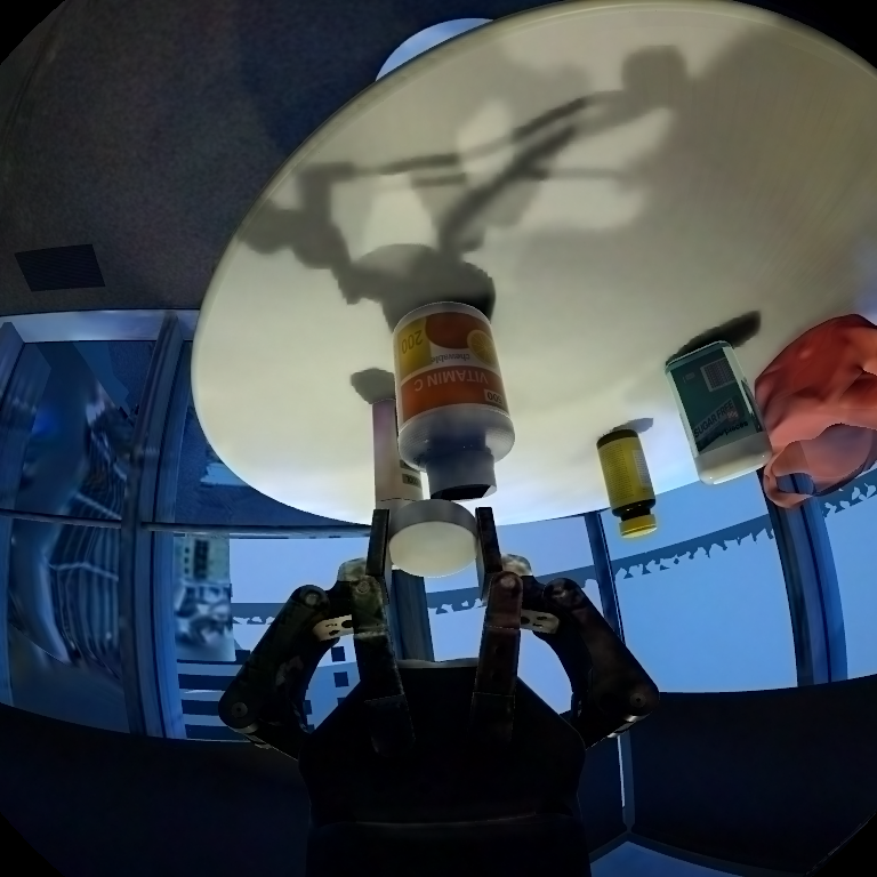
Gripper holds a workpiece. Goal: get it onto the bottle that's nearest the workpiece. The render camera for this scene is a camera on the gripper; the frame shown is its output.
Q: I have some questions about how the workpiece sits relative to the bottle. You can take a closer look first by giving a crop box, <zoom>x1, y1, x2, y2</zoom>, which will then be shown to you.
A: <zoom>280, 370, 540, 630</zoom>
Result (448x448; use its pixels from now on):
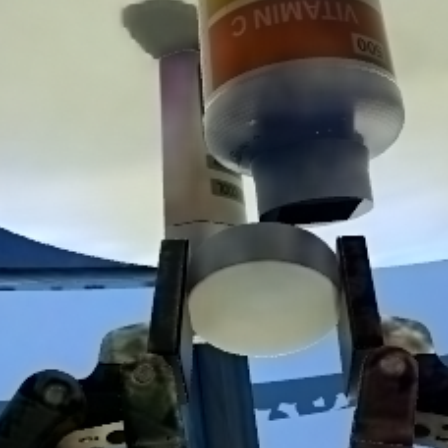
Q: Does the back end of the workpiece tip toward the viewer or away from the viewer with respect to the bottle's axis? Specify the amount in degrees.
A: Toward, 32°
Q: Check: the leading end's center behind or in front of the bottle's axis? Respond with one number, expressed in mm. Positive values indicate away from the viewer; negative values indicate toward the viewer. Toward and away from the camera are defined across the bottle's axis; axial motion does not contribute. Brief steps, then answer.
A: Leading end at (263, 276), bottle at (316, 213)
Gap along the axis ≈ 15.3 mm
Pushed straight on, it lands at (257, 219)
Its miss has a component of 1.0 px toward the viewer
Scale that way ≈ 0.92 px/mm
Offset = 1.0 / 0.92 = 1.1 mm
Answer: -1.1
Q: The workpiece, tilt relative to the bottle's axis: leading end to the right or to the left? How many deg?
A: Right, 2°
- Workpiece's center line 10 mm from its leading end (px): (264, 306)
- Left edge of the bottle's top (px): (257, 220)
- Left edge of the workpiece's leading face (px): (188, 282)
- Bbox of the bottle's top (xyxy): [258, 196, 373, 228]
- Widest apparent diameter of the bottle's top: 116 px
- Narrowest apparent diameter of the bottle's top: 28 px
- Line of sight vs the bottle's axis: 76°
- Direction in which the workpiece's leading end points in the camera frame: [-0.04, -0.57, 0.82]
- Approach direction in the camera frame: [-0.11, -0.92, 0.38]
